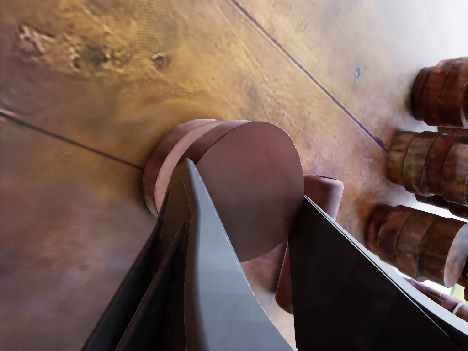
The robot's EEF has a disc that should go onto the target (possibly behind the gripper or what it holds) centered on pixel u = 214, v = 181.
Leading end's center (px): (230, 186)
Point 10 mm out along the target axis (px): (225, 185)
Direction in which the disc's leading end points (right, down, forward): [-0.46, -0.22, 0.86]
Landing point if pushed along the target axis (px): (215, 180)
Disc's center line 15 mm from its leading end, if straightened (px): (249, 193)
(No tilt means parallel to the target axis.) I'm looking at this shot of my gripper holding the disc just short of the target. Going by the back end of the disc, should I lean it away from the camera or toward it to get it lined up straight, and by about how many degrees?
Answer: Away from the camera, 7.6°
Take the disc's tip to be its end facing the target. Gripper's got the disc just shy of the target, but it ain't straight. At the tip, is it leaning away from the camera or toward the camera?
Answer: Away
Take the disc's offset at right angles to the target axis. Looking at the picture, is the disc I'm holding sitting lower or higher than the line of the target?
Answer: higher
